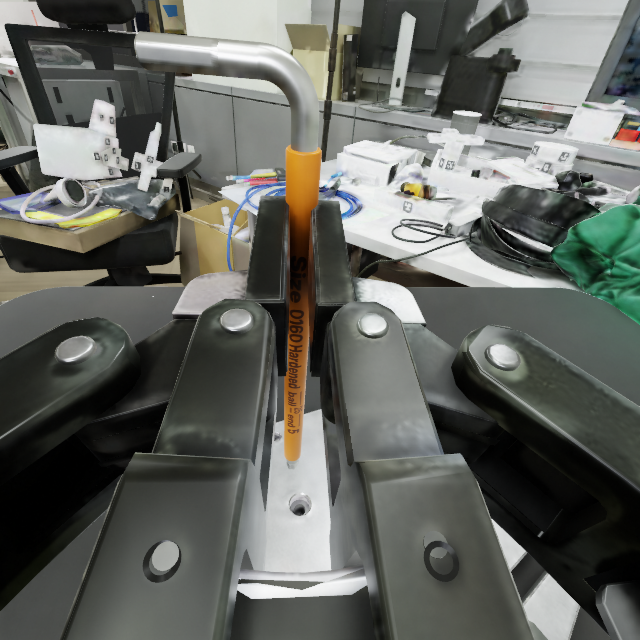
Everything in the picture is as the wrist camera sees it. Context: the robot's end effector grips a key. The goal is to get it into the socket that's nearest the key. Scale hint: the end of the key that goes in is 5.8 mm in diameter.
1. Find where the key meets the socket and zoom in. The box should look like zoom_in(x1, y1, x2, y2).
zoom_in(210, 390, 380, 560)
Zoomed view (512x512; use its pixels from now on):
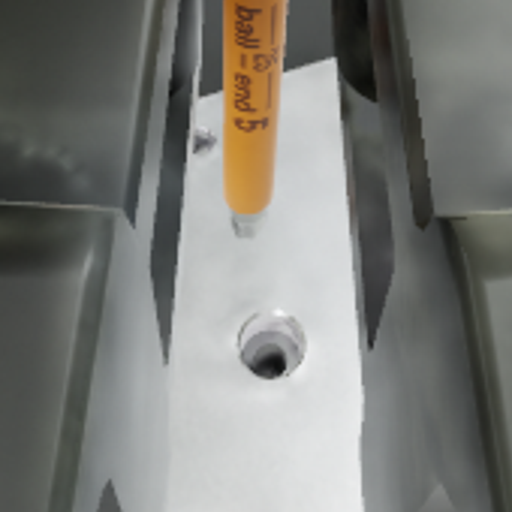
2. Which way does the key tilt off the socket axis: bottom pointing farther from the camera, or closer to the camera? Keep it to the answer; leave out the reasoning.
Farther
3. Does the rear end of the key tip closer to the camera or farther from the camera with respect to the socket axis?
Closer
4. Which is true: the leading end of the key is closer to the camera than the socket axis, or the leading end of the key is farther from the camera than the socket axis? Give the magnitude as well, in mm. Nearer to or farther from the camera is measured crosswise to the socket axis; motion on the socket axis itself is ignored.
5.1 mm closer
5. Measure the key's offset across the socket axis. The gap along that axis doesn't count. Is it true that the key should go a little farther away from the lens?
Yes
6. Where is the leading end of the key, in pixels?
x=247, y=227
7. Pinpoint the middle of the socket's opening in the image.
x=271, y=343
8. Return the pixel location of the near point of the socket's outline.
x=270, y=376
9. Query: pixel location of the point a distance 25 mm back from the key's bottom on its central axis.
x=249, y=142
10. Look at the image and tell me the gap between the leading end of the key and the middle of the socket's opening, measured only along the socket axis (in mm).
46.3
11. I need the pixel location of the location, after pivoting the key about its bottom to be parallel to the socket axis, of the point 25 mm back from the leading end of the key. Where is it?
x=251, y=129
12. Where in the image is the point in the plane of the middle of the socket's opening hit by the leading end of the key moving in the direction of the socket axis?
x=241, y=370
